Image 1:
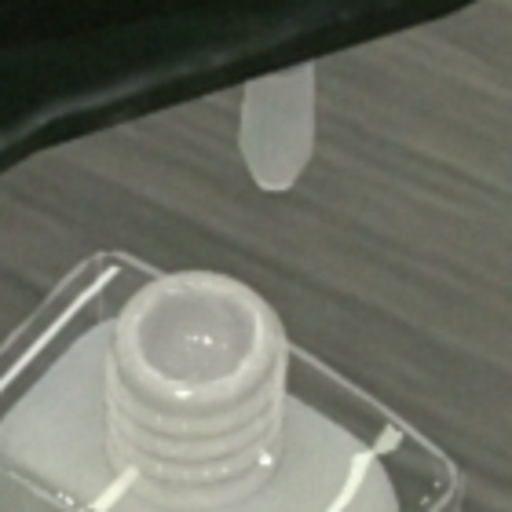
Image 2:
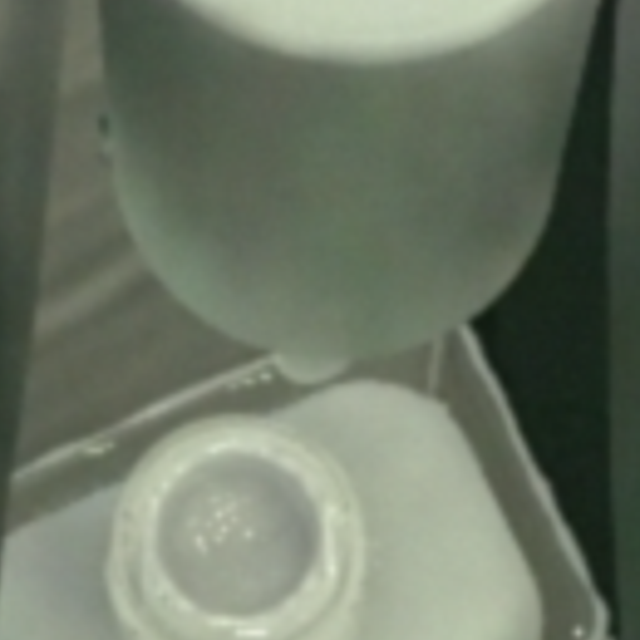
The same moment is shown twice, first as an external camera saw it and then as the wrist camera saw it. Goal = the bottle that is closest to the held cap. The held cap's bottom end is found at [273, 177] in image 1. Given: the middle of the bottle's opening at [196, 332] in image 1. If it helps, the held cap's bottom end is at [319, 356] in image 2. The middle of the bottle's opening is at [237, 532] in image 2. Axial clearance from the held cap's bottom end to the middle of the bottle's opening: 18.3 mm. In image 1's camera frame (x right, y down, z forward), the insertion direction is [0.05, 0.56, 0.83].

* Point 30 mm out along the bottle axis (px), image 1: [202, 24]
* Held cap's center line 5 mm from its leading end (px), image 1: [277, 124]
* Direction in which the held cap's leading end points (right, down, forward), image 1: [0.04, 0.55, 0.84]
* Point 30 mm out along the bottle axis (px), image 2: [228, 350]
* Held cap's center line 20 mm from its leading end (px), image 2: [330, 206]
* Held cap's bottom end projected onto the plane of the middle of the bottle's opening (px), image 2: [316, 465]
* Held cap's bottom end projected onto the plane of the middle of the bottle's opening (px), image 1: [264, 354]

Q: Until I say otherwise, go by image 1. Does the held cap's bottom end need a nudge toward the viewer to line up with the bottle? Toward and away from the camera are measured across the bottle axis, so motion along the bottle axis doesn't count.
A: No

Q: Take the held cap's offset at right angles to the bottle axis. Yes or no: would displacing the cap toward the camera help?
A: No
